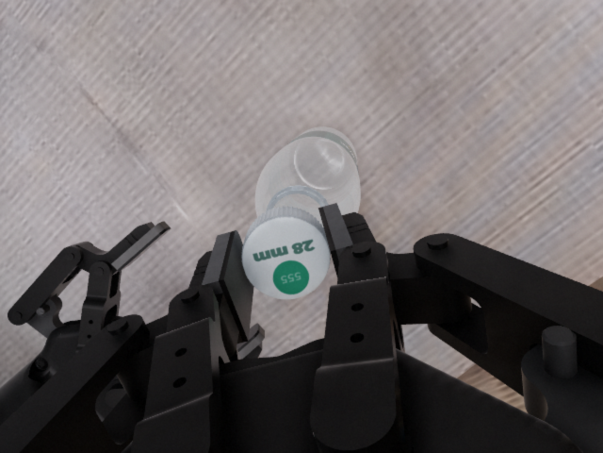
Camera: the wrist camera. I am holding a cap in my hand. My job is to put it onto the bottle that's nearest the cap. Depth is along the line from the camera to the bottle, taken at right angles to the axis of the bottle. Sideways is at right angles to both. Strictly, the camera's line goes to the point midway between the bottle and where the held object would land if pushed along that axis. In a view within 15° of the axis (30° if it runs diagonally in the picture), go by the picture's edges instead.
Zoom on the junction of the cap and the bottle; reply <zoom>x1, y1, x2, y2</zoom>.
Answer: <zoom>200, 120, 380, 300</zoom>
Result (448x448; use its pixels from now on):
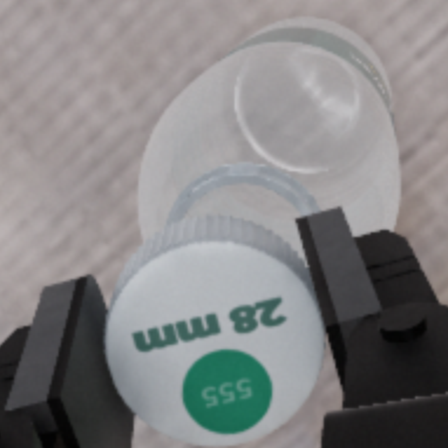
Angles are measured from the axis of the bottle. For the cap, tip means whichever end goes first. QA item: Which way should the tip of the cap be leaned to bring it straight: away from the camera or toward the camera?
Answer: The tip should be leaned 3° toward the camera.
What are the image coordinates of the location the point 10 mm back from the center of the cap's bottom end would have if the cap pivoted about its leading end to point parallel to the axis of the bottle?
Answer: (206, 337)
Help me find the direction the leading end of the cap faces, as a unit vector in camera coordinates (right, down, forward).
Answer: [-0.01, -0.24, 0.97]
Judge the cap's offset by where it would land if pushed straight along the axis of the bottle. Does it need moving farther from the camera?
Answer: Yes.
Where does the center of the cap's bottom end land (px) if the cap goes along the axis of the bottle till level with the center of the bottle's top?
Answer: (243, 260)
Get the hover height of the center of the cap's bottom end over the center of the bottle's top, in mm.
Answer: 34 mm
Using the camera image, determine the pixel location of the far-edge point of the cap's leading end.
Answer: (173, 406)
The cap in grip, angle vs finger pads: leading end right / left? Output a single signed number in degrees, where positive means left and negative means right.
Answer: 0
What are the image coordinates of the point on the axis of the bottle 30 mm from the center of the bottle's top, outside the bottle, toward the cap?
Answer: (211, 319)
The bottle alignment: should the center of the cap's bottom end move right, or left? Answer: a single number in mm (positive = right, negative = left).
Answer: 0
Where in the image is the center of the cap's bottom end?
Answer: (216, 316)
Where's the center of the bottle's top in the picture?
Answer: (236, 269)
